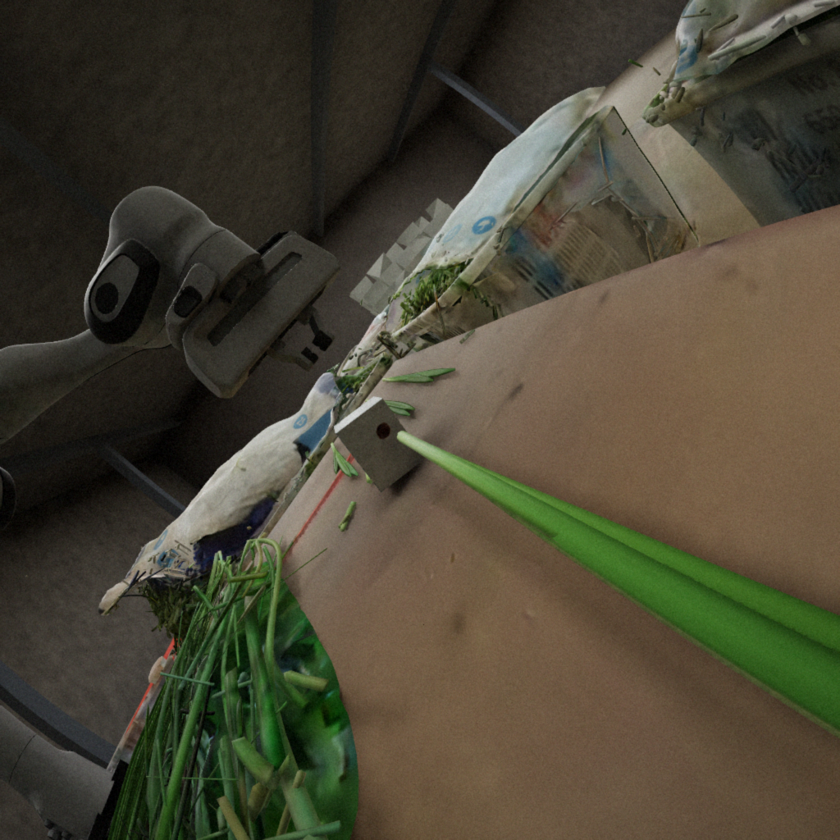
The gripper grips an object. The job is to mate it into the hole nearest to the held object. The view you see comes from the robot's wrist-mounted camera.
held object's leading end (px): [401, 435]
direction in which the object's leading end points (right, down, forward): [-0.24, -0.08, 0.97]
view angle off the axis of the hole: 10 degrees

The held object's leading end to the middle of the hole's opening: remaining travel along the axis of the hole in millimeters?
Unclear from nearly end-on: probably 0 to 17 mm. A look from the side would help.
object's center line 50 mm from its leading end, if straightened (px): [431, 454]
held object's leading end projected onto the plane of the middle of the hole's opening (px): [395, 432]

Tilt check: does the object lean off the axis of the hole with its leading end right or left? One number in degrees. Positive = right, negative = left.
-1

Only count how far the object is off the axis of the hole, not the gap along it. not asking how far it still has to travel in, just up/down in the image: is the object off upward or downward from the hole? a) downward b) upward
a
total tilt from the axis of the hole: 1 degree
